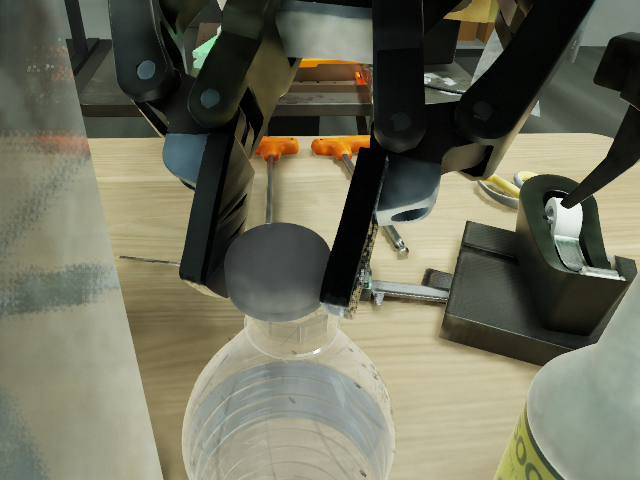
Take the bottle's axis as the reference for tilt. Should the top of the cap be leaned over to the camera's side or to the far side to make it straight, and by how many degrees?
To the far side, 8 degrees.

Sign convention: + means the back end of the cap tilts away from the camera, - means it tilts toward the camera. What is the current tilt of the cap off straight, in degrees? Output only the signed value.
-8

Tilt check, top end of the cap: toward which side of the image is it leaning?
Left

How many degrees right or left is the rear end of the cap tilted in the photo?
2° left.

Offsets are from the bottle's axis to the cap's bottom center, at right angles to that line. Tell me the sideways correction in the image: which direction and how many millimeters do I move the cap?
Right, 3.4 mm

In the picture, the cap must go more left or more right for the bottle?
More right

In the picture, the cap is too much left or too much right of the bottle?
Too much left
